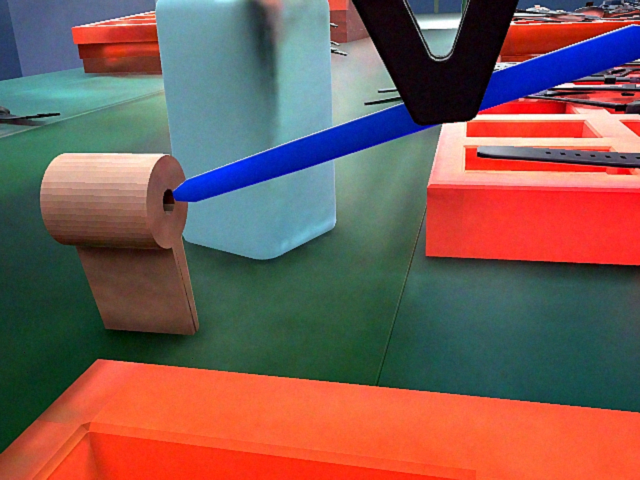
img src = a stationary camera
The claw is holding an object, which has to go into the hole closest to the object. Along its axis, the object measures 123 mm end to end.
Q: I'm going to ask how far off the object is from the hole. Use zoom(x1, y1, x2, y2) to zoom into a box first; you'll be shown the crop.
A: zoom(120, 130, 260, 270)
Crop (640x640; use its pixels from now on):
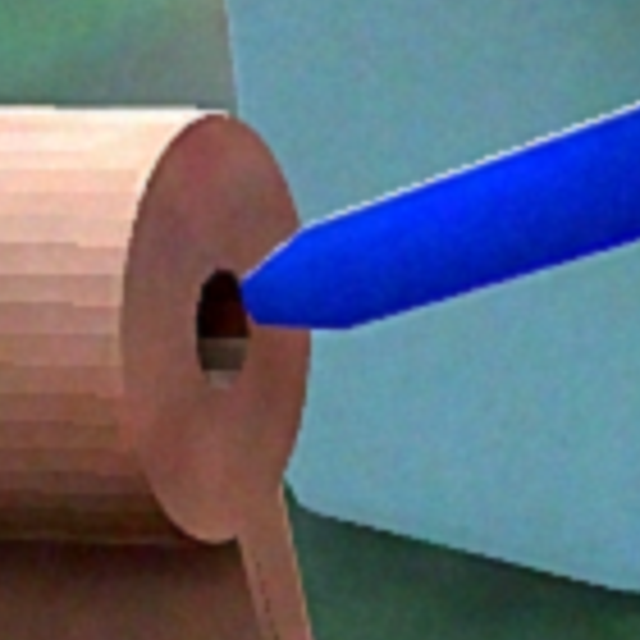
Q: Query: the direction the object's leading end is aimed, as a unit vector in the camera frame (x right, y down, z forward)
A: [-0.92, 0.27, 0.27]
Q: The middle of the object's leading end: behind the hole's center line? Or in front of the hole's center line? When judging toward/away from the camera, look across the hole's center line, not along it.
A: in front
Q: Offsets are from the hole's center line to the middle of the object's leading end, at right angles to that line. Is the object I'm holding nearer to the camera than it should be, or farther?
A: It's nearer than it should be.
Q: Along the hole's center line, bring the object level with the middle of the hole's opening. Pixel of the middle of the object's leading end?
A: [207, 300]
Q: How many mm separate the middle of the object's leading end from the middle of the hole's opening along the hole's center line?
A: 3.1 mm
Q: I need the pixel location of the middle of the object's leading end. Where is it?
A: [255, 301]
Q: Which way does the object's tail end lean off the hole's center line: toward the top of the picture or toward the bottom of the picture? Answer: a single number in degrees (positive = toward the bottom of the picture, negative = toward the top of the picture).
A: -18
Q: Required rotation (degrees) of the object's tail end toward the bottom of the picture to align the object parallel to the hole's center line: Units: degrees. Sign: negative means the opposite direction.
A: 18
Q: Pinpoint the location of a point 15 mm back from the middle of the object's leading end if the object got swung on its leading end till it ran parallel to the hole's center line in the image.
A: [488, 306]
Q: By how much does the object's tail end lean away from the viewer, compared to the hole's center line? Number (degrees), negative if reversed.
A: -4
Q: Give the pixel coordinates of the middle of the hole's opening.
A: [222, 329]
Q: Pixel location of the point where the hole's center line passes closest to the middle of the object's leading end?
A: [269, 330]
